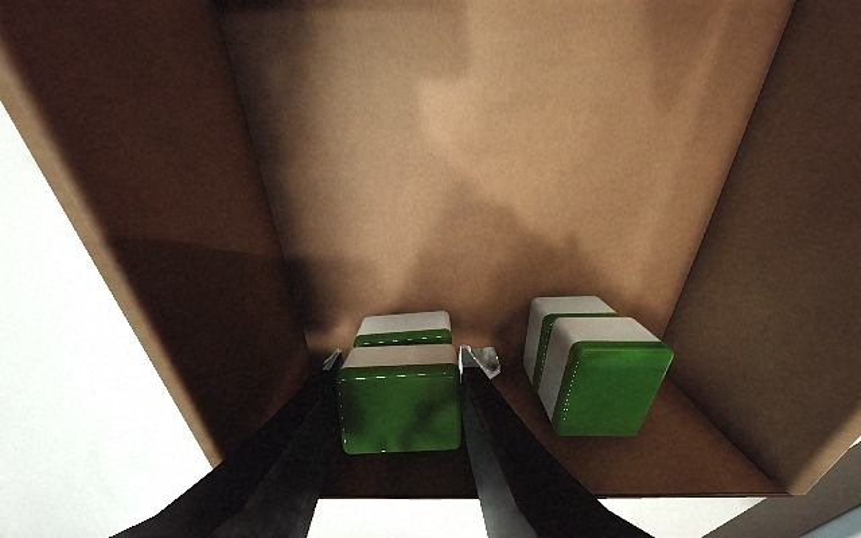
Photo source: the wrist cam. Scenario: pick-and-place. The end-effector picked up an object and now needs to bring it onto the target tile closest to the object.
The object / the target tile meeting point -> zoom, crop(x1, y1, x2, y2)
crop(290, 260, 480, 450)
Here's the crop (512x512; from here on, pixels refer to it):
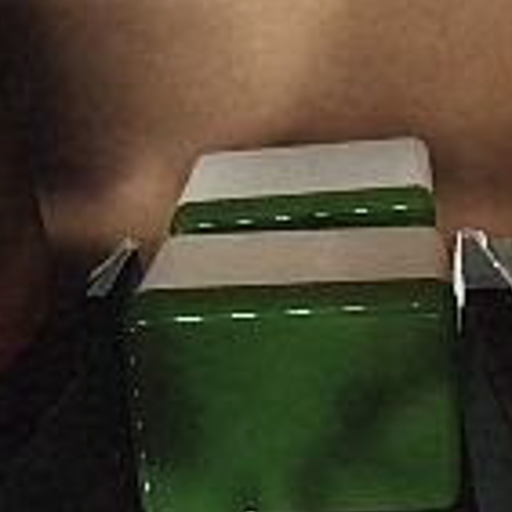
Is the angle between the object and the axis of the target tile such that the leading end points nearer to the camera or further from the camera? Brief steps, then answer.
If it were straight, the object would be seen about 46° from end-on
It's seen about 35° from end-on
Its back end leans 46 - 35 = 11° nearer to the camera, so its leading end points further from the camera
Answer: further
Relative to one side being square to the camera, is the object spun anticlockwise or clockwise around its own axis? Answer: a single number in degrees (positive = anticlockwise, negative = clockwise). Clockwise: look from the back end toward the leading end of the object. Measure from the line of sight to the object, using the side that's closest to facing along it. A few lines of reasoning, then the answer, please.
Across its leading end, its midline runs from (172, 323) to (442, 312)
Square to the camera, that would run from (172, 303) to (440, 331)
So it's rolled about 9° anticlockwise
Answer: 9
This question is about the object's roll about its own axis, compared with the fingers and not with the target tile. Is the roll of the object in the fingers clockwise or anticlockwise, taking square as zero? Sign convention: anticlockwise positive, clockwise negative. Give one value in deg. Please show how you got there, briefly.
Across its leading end, its midline runs from (172, 323) to (442, 312)
Square in the fingers, that would run from (172, 323) to (442, 312)
So it's rolled about 0°
Answer: 0
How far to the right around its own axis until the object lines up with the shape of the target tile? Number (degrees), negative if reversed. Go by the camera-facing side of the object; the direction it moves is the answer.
-3
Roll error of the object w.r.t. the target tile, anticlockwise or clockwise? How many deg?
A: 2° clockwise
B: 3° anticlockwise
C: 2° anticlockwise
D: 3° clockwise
D
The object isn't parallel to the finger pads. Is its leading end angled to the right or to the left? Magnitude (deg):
0°
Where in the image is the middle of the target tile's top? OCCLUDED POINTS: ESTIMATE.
(310, 292)
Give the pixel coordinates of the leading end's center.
(307, 317)
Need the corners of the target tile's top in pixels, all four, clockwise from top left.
(163, 224), (433, 205), (444, 354), (201, 368)
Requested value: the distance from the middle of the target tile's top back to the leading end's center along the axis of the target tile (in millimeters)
5.7 mm
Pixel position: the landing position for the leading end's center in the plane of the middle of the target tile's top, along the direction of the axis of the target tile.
(311, 291)
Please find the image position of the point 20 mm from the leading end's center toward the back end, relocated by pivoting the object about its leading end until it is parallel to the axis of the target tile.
(293, 432)
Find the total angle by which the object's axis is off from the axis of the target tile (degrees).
12°
